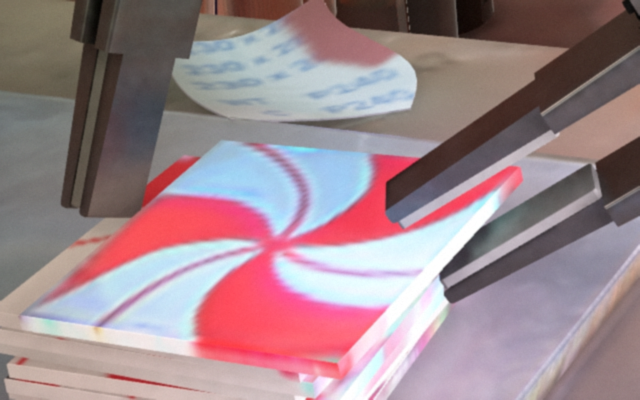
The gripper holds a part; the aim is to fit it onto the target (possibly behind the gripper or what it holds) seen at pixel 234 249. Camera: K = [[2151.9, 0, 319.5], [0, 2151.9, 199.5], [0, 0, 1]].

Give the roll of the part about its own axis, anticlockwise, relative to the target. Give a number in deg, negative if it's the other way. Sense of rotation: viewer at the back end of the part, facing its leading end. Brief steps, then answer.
Across its leading end, its midline runs from (129, 236) to (438, 273)
Matched to the target, that would run from (126, 238) to (440, 271)
So it's rolled about 1° clockwise
=> -1

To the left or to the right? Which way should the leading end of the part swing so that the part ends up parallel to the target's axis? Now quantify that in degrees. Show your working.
Leading end at (276, 254)
10 mm back along its center line: (268, 222)
If it were straight, that would be at (271, 221)
The difference has a component of 2.7 px to the left
At about 3.74 px/mm, that's 2.7 / 3.74 = 0.7 mm
Its back end leans asin(0.7 / 10) = 4° that way, so its leading end points to the right
=> 4° left

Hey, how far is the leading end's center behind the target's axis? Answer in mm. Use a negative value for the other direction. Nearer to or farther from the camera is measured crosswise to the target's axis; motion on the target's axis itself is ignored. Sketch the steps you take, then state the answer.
Leading end at (276, 254), target at (234, 249)
Gap along the axis ≈ 9.9 mm
Pushed straight on, it lands at (281, 286)
Its miss has a component of 43.6 px toward the viewer
Scale that way ≈ 1.7 px/mm
Offset = 43.6 / 1.7 = 25.6 mm
=> -25.6
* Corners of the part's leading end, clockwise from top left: (22, 329), (224, 153), (523, 180), (341, 379)
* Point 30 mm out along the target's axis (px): (219, 154)
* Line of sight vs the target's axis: 63°
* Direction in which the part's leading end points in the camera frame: [0.20, 0.87, 0.45]
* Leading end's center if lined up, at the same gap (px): (229, 218)
